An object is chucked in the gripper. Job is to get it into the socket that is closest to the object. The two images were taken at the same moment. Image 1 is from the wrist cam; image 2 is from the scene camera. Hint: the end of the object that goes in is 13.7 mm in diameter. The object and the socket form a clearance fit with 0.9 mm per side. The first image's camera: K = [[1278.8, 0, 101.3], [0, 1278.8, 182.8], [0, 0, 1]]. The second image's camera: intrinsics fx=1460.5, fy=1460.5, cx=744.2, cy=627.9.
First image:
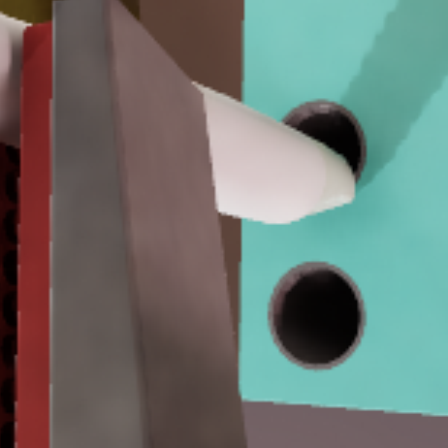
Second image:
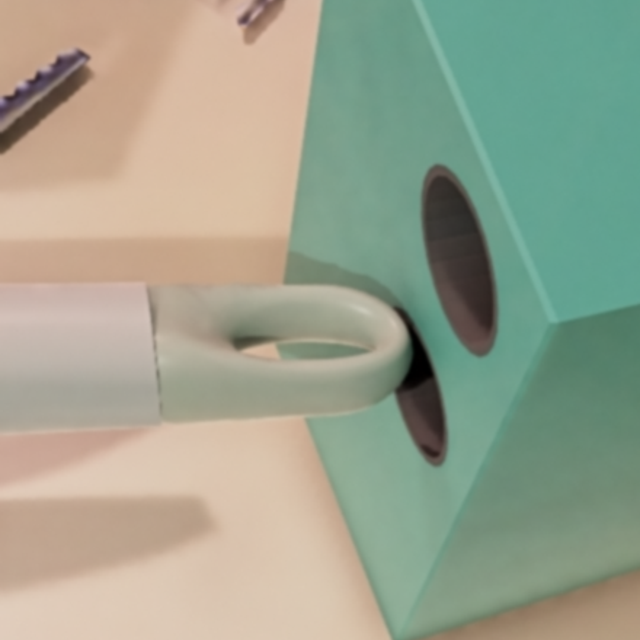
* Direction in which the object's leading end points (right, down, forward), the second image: [0.92, -0.10, 0.39]
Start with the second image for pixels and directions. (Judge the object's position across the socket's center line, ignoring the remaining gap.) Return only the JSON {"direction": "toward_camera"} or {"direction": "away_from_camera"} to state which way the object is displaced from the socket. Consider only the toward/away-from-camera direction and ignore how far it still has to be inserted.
{"direction": "toward_camera"}
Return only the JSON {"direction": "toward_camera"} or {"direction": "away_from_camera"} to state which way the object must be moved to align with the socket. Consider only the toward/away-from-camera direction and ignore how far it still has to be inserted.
{"direction": "away_from_camera"}
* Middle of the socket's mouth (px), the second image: (415, 387)
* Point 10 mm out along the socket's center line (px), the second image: (324, 409)
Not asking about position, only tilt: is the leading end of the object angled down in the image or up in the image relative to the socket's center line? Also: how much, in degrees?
10.9° down
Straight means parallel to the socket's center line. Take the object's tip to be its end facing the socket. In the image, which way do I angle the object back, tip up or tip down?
Tip up
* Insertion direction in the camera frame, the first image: [0.60, 0.08, 0.80]
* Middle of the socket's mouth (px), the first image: (316, 153)
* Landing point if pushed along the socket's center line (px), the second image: (418, 345)
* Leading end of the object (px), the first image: (324, 191)
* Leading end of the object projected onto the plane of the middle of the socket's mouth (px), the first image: (326, 191)
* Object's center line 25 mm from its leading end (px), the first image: (277, 176)
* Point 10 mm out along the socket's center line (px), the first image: (286, 146)
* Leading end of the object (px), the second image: (411, 347)
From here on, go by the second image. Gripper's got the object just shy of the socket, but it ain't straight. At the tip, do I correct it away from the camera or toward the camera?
Away
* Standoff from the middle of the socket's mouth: 0.08 cm
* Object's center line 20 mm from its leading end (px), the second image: (205, 353)
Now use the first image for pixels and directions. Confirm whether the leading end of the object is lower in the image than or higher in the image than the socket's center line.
Lower
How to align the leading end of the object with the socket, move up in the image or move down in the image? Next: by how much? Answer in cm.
0.58 cm up
